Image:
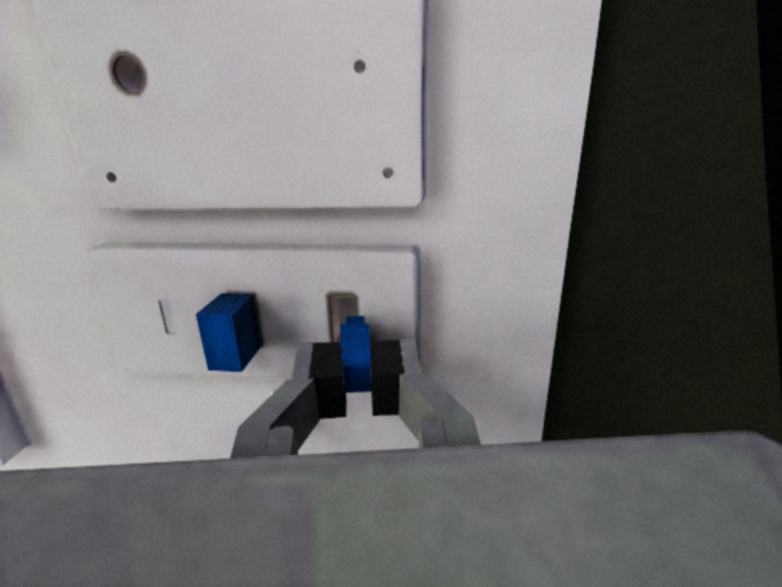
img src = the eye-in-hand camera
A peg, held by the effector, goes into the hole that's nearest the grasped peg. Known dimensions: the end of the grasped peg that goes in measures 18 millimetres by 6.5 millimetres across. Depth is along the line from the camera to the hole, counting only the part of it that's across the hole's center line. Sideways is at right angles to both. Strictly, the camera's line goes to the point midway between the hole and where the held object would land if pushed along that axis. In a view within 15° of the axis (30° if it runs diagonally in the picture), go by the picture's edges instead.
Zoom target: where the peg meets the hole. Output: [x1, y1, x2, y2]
[270, 270, 420, 420]
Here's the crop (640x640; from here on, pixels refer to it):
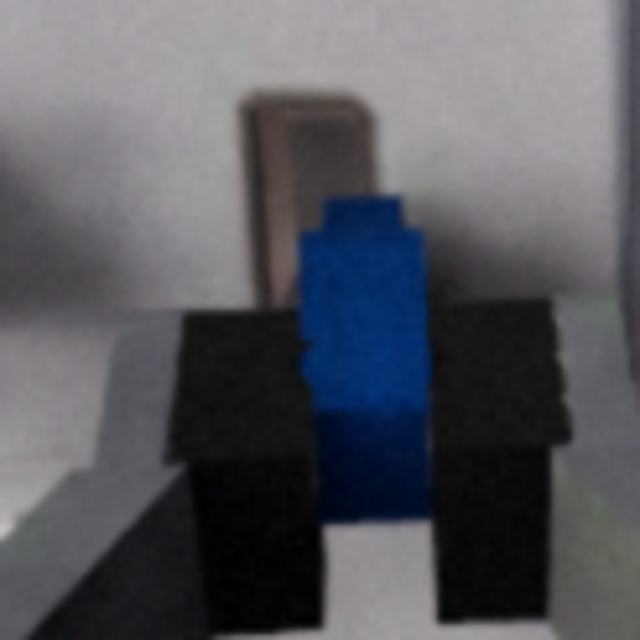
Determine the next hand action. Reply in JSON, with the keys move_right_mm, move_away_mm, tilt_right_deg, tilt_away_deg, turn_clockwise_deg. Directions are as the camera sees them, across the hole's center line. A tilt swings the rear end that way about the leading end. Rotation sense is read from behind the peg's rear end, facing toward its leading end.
{"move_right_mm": -6.5, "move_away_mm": -3.0, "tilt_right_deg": -9, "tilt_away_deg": 4, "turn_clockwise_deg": 0}
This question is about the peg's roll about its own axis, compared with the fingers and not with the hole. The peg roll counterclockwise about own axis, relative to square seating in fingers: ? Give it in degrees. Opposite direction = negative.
1
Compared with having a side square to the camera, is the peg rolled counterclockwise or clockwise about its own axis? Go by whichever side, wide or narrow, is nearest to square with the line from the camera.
counterclockwise
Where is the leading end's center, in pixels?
[369, 293]
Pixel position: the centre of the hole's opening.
[311, 222]
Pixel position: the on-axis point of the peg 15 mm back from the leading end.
[369, 390]
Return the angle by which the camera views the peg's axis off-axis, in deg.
28
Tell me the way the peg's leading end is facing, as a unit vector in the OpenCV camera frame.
[-0.07, -0.38, 0.92]
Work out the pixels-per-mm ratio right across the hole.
12.2
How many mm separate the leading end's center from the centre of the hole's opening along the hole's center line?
2.1 mm
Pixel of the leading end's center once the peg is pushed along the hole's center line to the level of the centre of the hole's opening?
[373, 281]
